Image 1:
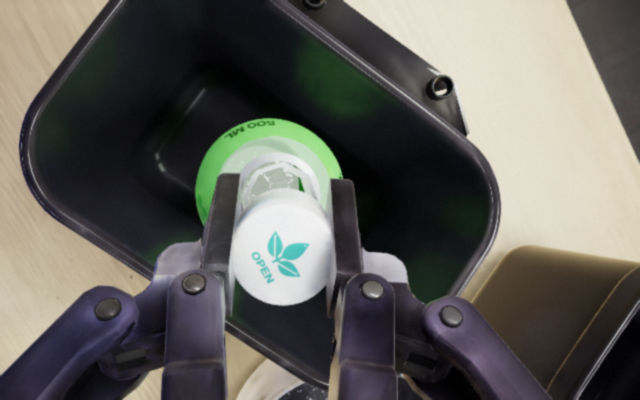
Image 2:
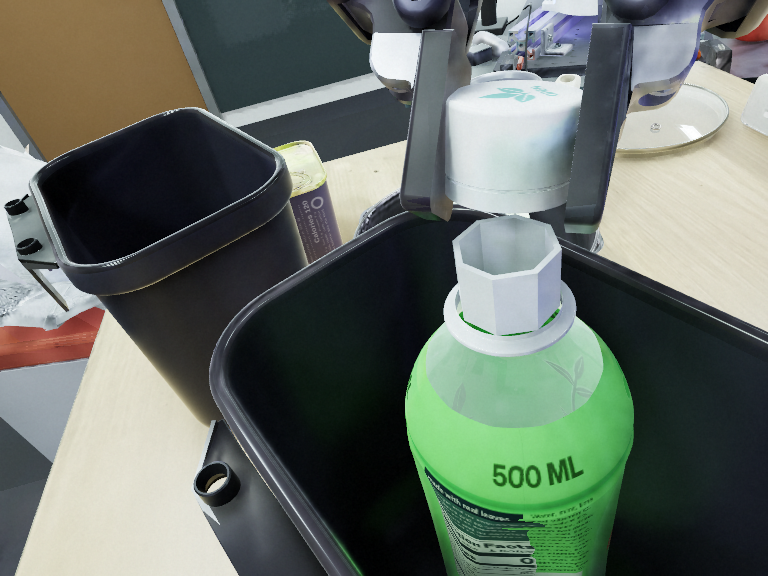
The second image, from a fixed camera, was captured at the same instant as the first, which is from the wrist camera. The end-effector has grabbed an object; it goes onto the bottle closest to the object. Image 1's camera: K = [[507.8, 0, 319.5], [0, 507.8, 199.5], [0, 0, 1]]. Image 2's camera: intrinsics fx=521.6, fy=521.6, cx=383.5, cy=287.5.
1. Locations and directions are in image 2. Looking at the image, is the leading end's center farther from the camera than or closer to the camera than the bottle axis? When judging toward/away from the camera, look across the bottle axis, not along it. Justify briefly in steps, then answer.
Leading end at [508, 187], bottle at [504, 244]
Gap along the axis ≈ 8.4 mm
Pushed straight on, it lands at [509, 218]
Its miss has a component of 26.4 px farther from the camera
Scale that way ≈ 2.51 px/mm
Offset = 26.4 / 2.51 = 10.5 mm
So: farther
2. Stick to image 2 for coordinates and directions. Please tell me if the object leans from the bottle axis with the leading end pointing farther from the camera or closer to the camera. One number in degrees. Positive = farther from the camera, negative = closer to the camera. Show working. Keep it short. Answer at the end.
If it were straight, the object would be seen about 59° from end-on
It's seen about 69° from end-on
Its tail end leans 69 - 59 = 10° farther from the camera, so its leading end points closer to the camera
So: -10
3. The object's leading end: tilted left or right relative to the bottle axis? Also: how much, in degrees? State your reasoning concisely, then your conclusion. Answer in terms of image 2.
Leading end at [508, 187]
20 mm back along its center line: [514, 97]
If it were straight, that would be at [504, 103]
The difference has a component of 10.5 px right
At about 4.98 px/mm, that's 10.5 / 4.98 = 2.1 mm
Its tail end leans asin(2.1 / 20) = 6° that way, so its leading end points left
So: left, 6°
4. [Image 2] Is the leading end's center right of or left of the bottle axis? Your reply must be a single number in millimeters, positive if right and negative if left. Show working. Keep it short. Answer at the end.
Leading end at [508, 187], bottle at [504, 244]
Gap along the axis ≈ 8.4 mm
Pushed straight on, it lands at [509, 218]
Its miss has a component of 6.3 px right
Scale that way ≈ 4.41 px/mm
Offset = 6.3 / 4.41 = 1.4 mm
So: 1.4
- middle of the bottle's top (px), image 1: [280, 199]
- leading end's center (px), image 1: [283, 234]
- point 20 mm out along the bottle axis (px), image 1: [286, 202]
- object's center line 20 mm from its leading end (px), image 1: [283, 255]
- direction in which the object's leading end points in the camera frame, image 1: [-0.07, -0.23, 0.97]
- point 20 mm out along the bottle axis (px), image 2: [500, 165]
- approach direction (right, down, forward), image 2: [0.19, 0.75, 0.64]
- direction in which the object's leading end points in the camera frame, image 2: [0.06, 0.85, 0.53]
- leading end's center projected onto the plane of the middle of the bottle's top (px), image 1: [281, 231]
